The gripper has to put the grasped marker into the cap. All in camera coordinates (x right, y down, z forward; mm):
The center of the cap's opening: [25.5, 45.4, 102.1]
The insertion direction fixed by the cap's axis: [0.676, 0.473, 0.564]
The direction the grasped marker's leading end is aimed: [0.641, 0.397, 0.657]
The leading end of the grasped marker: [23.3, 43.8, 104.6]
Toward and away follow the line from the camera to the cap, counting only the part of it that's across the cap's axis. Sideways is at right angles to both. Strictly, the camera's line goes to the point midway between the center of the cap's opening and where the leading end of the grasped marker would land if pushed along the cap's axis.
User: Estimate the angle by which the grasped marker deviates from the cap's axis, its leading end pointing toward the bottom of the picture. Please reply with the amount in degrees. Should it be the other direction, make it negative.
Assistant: -5
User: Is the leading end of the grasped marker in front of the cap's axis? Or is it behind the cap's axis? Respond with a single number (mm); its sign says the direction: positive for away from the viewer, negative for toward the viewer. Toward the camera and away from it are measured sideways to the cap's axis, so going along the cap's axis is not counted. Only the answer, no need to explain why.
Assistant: 3.3
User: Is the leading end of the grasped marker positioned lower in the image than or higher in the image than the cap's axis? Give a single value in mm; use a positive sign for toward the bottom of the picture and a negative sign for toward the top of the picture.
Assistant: -1.3
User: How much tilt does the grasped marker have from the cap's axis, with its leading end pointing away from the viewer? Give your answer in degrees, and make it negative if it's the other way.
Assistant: 5
